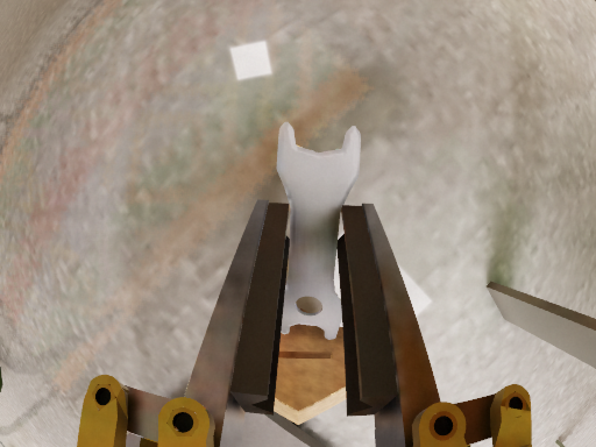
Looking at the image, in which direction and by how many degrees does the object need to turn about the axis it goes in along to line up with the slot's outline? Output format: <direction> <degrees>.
counterclockwise 7
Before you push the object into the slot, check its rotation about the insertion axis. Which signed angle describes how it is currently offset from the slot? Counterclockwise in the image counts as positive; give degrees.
-7°
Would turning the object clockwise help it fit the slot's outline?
No.
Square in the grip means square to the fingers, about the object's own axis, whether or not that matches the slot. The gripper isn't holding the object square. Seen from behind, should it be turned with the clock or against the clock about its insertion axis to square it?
It should be turned against the clock.
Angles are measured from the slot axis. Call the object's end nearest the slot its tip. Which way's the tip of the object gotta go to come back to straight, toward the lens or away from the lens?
Away
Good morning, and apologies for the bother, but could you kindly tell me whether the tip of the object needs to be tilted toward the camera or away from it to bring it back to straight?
Away
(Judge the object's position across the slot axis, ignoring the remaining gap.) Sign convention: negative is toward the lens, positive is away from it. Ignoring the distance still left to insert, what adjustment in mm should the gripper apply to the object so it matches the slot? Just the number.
-10
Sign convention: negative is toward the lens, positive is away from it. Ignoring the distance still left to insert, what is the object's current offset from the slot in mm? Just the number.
10
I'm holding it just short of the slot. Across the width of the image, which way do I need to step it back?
To the left.
